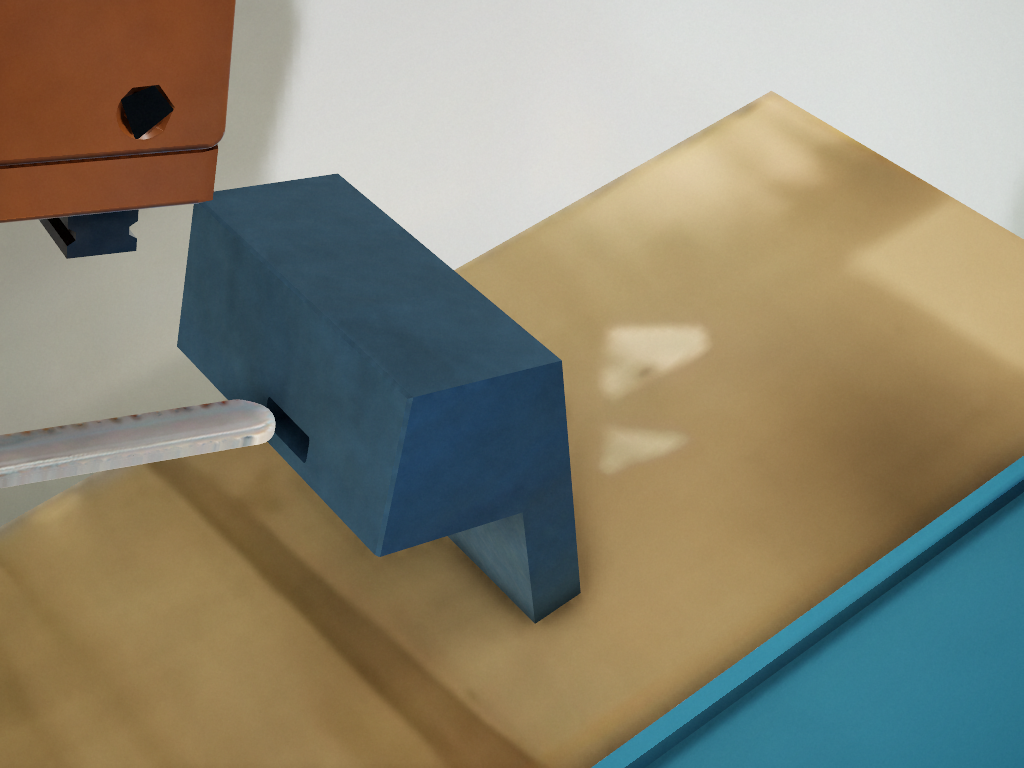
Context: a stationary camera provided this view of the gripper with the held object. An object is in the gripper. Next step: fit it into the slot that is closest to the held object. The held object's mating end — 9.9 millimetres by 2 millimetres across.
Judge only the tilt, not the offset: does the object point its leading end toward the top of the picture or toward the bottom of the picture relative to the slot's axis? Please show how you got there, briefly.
Leading end at [273, 418]
30 mm back along its center line: [101, 446]
If it were straight, that would be at [111, 458]
The difference has a component of 14.0 px toward the top of the picture
At about 6.28 px/mm, that's 14.0 / 6.28 = 2.2 mm
Its back end leans asin(2.2 / 30) = 4° that way, so its leading end points toward the bottom of the picture
Answer: Down

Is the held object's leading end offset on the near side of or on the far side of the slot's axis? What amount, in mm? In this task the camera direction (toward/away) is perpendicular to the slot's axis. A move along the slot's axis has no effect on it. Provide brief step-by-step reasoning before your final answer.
Leading end at [273, 418], slot at [286, 429]
Gap along the axis ≈ 0.3 mm
Pushed straight in, it lands at [275, 418]
Its miss has a component of 8.5 px to the far side
Scale that way ≈ 2.95 px/mm
Offset = 8.5 / 2.95 = 2.9 mm
Answer: Far side, 2.9 mm

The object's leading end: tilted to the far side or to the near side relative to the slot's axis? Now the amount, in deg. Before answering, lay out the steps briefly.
Leading end at [273, 418]
30 mm back along its center line: [101, 446]
If it were straight, that would be at [111, 458]
The difference has a component of 8.1 px to the far side
At about 2.61 px/mm, that's 8.1 / 2.61 = 3.1 mm
Its back end leans asin(3.1 / 30) = 6° that way, so its leading end points to the near side
Answer: Near side, 6°

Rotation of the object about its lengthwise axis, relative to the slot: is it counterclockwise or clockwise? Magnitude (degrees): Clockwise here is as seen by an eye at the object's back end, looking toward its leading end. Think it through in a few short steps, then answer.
Across its leading end, its midline runs from [265, 405] to [281, 432]
Matched to the slot, that would run from [265, 407] to [281, 430]
So it's rolled about 8° clockwise
Answer: Clockwise, 8°

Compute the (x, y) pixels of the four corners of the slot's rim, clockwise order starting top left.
[268, 395], [310, 438], [305, 464], [264, 421]

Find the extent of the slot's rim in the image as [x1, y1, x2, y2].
[264, 395, 310, 464]

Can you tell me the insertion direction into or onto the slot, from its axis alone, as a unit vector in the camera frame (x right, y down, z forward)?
[0.77, -0.20, 0.60]

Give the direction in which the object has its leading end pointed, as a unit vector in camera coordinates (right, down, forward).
[0.84, -0.14, 0.52]

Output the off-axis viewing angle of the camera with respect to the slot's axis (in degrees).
60°
